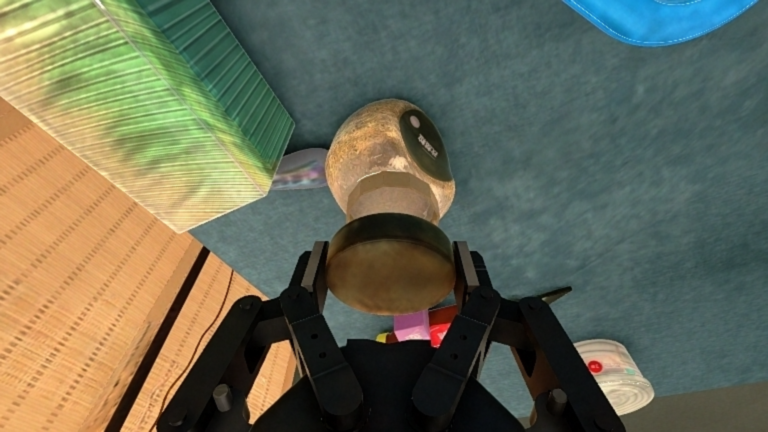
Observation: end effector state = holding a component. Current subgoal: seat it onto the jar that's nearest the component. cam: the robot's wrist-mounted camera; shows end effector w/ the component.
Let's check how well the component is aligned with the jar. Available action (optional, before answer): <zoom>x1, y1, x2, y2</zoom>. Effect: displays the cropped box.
<zoom>270, 90, 500, 320</zoom>
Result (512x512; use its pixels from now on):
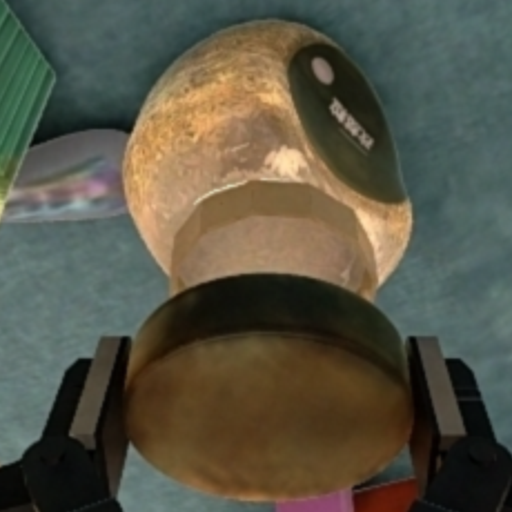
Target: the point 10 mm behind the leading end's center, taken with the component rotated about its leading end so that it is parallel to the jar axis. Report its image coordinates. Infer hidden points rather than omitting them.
x=268, y=399
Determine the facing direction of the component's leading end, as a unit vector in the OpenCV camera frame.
[0.02, -0.71, 0.71]
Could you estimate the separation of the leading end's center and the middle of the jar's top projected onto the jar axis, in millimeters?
36.4
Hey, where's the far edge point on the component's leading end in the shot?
x=268, y=445
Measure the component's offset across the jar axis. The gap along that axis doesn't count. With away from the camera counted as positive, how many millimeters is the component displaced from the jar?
-9.7 mm
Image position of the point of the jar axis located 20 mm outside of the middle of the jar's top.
x=272, y=346
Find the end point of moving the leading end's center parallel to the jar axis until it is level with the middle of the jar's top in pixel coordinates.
x=268, y=268
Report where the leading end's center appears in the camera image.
x=268, y=367
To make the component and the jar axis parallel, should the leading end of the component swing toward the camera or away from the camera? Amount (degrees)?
3.7° away
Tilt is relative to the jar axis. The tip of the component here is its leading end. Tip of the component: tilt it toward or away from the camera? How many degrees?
Away, 3.7°
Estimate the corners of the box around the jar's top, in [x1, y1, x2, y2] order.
[169, 211, 376, 365]
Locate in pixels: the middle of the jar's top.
x=272, y=294
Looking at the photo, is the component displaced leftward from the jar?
Yes
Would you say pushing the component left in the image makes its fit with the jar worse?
Yes
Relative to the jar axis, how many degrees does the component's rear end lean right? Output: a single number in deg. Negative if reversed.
-0.6
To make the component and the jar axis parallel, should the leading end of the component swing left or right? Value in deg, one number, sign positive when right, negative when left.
-0.6
